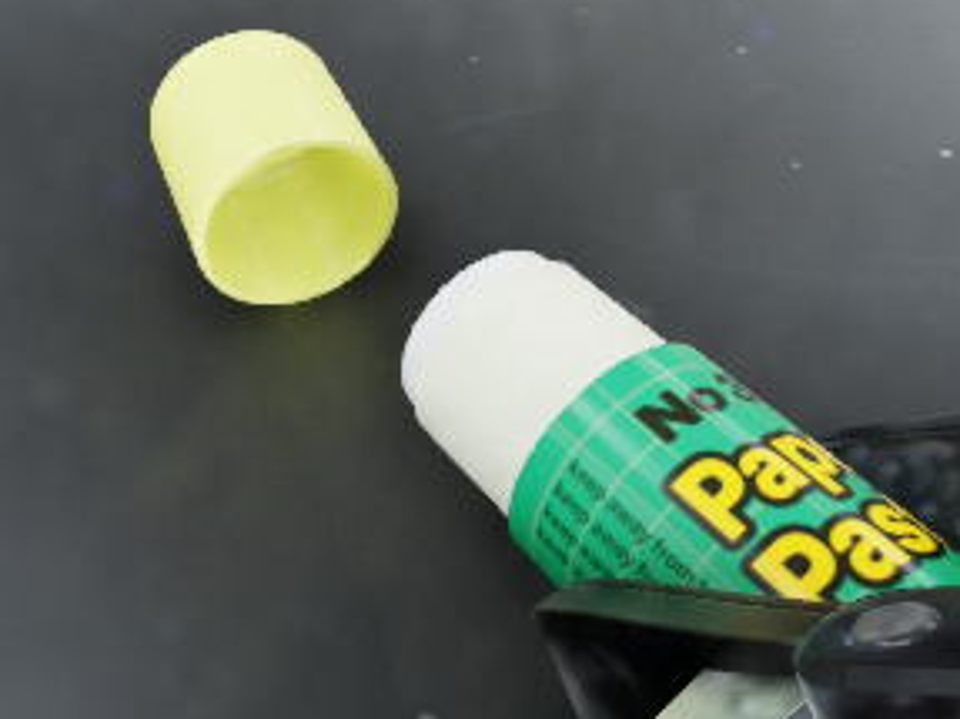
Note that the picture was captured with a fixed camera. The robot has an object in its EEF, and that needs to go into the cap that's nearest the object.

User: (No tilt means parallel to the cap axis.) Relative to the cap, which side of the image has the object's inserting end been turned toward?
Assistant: Left

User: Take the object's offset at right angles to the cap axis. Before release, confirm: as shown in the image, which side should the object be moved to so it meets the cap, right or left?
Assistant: Left
